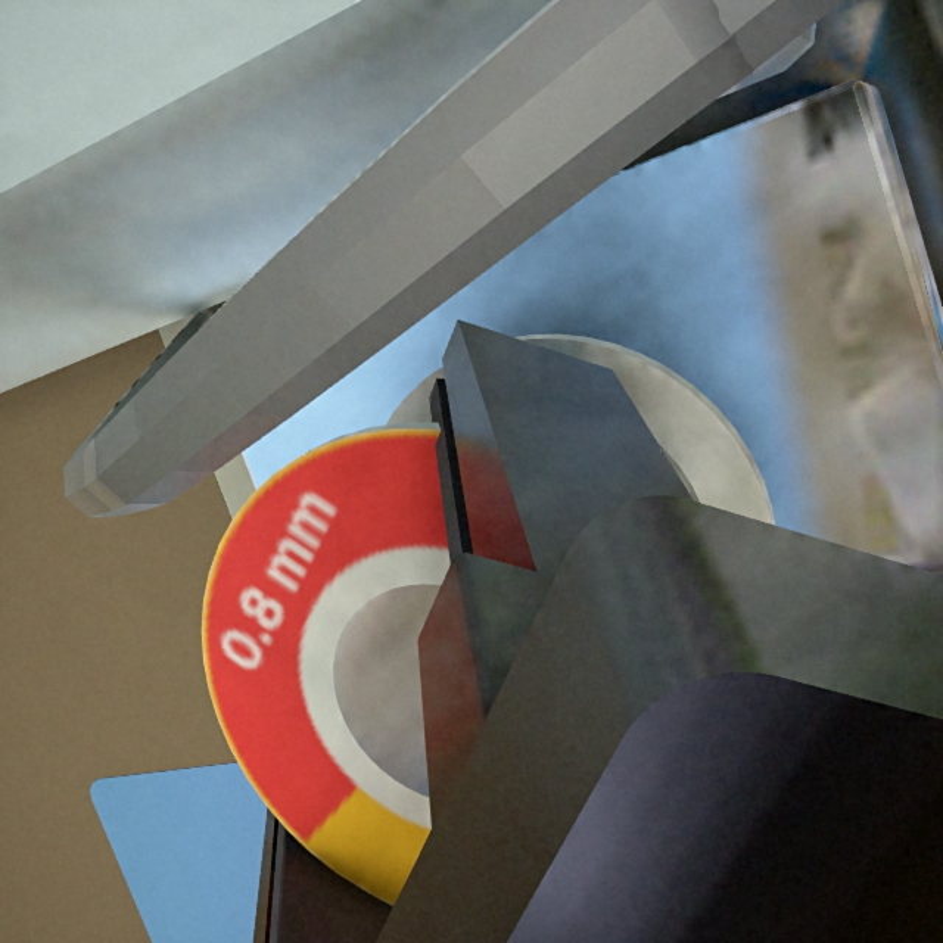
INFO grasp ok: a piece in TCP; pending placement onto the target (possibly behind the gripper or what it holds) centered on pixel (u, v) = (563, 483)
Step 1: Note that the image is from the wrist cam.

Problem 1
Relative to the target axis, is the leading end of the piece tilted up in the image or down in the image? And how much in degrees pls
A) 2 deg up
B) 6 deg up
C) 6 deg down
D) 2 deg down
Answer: A
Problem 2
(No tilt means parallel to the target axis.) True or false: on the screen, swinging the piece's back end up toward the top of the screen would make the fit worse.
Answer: False
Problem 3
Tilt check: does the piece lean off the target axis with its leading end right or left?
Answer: left
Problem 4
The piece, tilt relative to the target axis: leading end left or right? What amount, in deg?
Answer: 3 deg left
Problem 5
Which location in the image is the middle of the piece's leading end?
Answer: (560, 541)
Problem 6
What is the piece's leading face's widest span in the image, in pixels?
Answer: 424
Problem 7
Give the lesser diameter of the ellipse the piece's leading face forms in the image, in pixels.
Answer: 374
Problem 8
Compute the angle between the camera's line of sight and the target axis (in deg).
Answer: 25
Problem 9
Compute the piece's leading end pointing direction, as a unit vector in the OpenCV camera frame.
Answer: [0.34, -0.31, 0.89]
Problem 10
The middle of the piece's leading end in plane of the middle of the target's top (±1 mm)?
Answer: no
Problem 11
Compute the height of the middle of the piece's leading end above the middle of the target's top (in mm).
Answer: 25
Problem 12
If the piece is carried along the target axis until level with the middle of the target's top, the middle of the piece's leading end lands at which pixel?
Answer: (619, 483)
